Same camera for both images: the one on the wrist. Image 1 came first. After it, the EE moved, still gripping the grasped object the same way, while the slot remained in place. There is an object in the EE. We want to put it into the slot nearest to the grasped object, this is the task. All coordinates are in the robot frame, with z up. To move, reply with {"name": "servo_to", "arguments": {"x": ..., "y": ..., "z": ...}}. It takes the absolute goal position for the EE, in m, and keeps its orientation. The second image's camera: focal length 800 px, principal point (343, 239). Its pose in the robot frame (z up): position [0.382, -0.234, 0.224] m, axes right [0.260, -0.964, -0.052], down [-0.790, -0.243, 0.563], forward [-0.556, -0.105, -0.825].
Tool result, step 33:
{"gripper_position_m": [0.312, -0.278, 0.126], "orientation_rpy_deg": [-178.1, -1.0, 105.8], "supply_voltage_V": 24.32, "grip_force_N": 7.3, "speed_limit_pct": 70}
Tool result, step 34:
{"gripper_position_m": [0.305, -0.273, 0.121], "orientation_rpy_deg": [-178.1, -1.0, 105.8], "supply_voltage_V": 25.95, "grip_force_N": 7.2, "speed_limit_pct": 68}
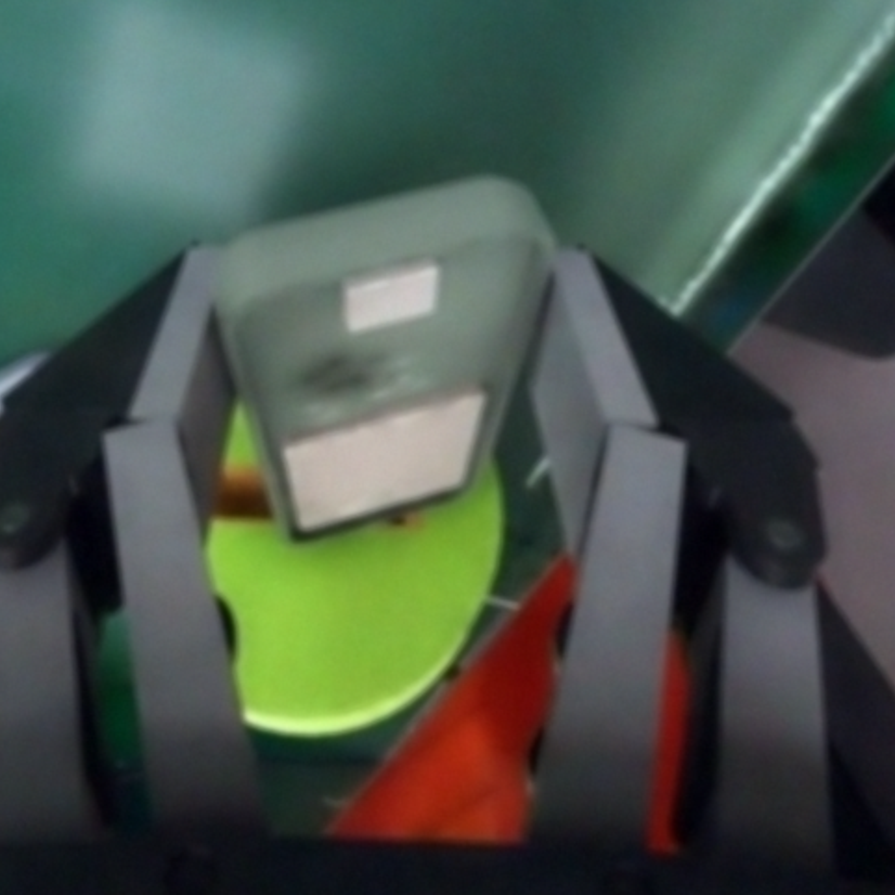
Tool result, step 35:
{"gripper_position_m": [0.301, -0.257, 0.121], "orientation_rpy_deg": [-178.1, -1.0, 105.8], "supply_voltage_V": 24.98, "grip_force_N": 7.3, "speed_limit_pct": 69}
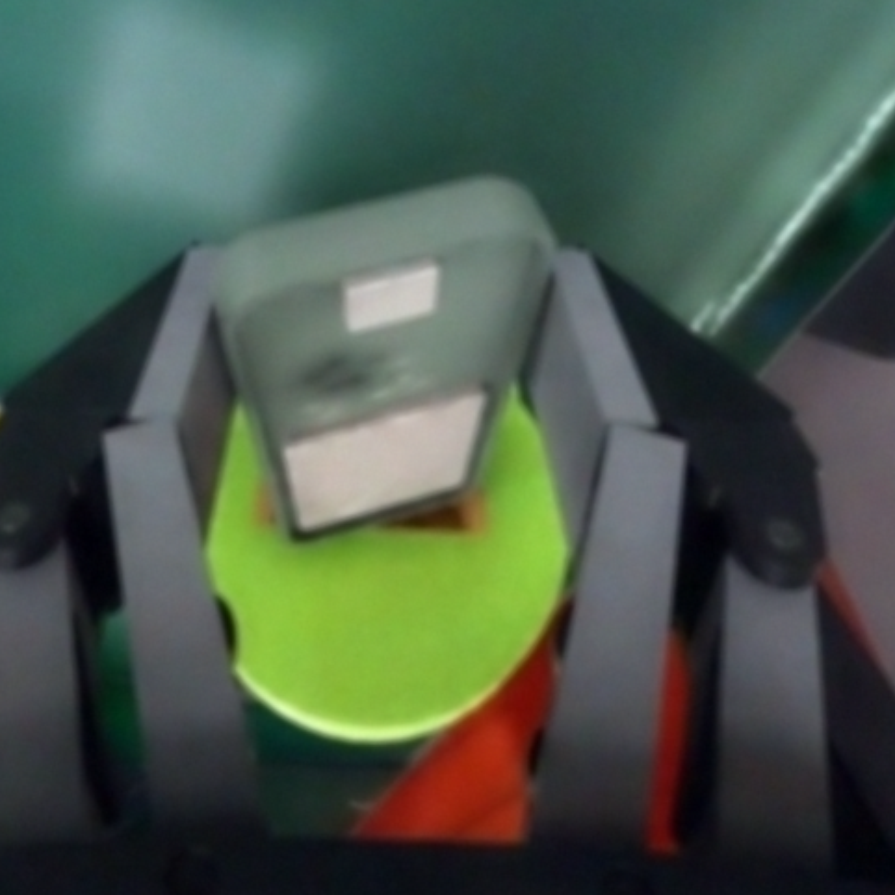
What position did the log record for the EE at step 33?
[0.312, -0.278, 0.126]
